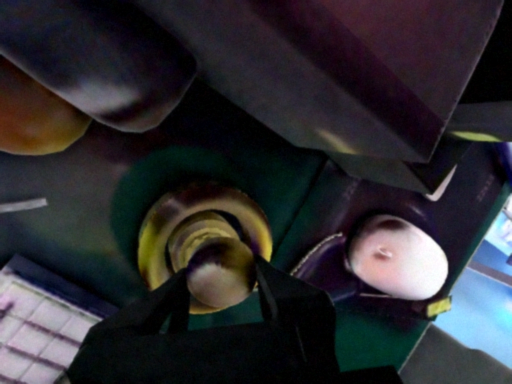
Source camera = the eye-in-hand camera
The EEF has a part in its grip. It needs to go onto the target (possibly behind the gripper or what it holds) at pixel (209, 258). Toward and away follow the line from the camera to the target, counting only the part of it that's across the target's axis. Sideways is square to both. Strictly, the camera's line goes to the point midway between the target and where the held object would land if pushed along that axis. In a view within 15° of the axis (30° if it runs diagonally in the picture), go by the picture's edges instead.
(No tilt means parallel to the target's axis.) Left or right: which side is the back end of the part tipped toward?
Left

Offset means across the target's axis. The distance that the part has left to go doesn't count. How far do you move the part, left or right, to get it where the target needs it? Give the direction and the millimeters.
3.6 mm left

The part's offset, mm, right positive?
3.6 mm

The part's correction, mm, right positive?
-3.6 mm

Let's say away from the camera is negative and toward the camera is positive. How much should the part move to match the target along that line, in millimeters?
-6.1 mm

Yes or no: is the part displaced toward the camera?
Yes

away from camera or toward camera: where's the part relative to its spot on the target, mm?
toward camera, 6.1 mm
